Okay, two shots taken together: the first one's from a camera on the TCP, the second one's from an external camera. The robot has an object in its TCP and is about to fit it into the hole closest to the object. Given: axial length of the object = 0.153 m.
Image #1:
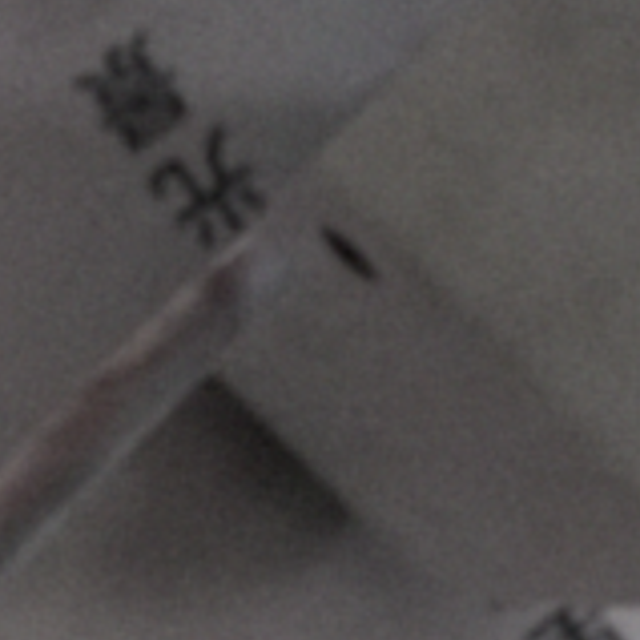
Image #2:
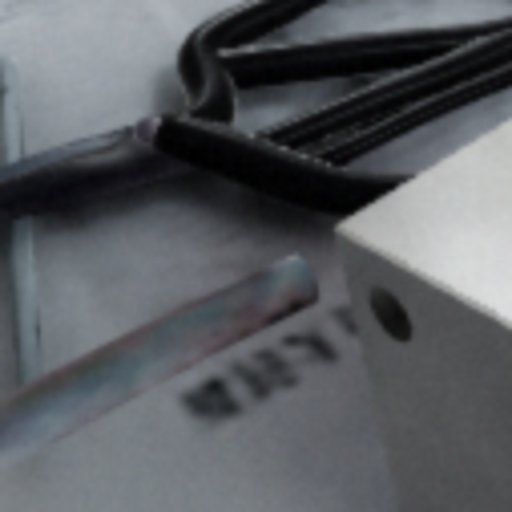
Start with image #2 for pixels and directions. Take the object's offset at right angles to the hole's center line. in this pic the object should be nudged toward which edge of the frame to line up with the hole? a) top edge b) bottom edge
b

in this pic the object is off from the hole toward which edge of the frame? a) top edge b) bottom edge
a

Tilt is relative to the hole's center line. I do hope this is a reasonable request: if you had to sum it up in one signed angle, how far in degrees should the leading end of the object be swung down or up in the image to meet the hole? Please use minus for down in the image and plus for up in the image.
+4°

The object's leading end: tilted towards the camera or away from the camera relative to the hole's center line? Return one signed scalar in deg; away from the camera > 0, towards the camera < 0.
4

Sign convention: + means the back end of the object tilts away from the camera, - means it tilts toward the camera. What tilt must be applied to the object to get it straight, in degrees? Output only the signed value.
+4
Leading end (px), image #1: [269, 262]
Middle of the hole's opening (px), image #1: [349, 254]
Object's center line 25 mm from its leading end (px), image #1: [10, 518]
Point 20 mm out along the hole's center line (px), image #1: [147, 450]
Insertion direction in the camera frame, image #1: [0.72, -0.69, 0.06]
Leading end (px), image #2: [305, 279]
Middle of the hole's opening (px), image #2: [390, 314]
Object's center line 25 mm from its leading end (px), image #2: [47, 411]
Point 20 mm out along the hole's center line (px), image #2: [211, 434]
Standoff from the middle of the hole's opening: 6 mm
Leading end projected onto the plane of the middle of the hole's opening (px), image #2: [354, 248]
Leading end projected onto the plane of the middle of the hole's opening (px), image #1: [329, 204]

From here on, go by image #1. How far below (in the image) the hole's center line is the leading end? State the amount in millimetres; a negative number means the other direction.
-3

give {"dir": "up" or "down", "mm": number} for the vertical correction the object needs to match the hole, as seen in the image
{"dir": "down", "mm": 3}
